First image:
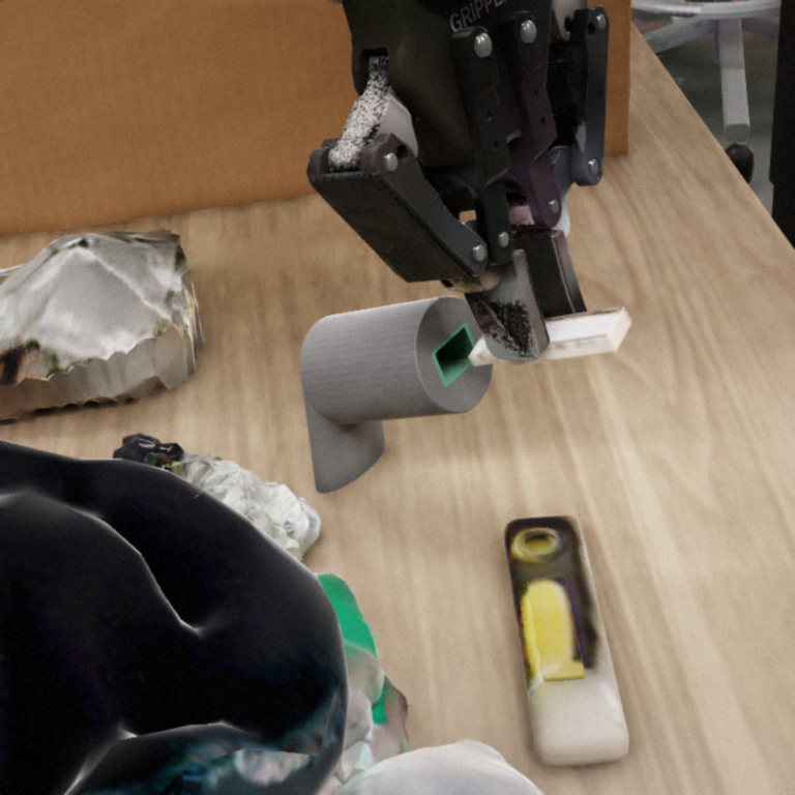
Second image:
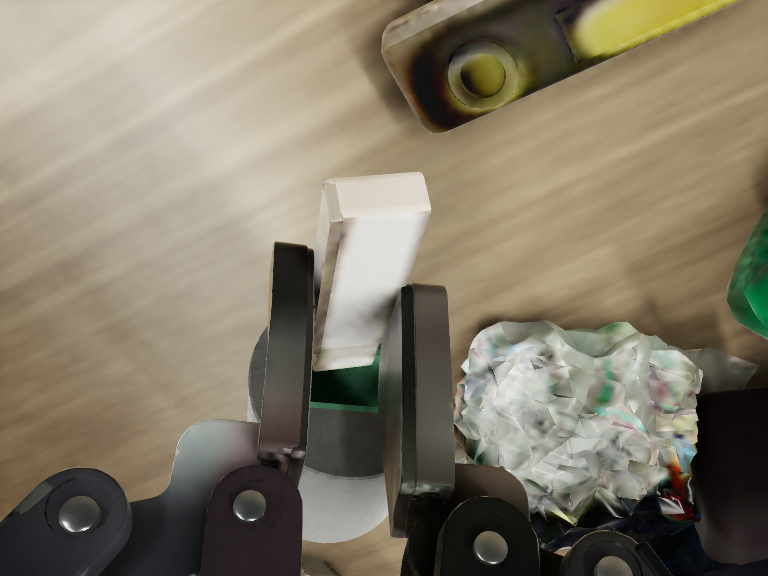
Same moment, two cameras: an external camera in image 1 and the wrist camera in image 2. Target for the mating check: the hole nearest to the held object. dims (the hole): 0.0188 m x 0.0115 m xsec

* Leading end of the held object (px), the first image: (477, 350)
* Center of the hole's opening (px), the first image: (455, 354)
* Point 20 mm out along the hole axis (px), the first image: (500, 348)
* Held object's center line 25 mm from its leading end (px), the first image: (536, 342)
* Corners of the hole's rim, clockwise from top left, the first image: (433, 352), (464, 327), (476, 356), (446, 382)
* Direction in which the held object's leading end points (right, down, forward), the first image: [-0.73, 0.09, 0.68]
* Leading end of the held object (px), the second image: (341, 358)
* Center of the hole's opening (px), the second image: (351, 378)
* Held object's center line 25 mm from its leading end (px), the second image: (354, 300)
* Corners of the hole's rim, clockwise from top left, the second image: (307, 346), (400, 358), (396, 412), (300, 400)
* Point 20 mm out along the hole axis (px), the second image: (363, 337)
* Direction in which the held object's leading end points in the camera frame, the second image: [-0.13, 0.45, 0.88]
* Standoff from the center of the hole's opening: 7.5 mm
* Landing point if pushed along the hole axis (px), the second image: (337, 372)
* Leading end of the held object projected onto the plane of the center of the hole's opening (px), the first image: (461, 352)

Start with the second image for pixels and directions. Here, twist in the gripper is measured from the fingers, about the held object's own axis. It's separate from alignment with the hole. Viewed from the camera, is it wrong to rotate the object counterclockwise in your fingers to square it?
Yes

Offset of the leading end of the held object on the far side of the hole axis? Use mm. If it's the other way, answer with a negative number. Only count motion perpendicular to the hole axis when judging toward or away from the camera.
0.5

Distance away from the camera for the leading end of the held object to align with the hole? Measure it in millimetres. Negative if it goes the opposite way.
-0.5

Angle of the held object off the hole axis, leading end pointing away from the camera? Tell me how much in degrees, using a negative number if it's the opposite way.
1

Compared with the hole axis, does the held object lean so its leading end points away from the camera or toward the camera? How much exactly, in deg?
1° away

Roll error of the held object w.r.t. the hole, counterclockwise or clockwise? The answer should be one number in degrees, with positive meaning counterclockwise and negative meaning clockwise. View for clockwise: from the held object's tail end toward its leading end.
15

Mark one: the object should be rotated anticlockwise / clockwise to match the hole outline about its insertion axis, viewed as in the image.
clockwise

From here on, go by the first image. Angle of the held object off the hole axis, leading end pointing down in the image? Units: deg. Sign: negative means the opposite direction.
1
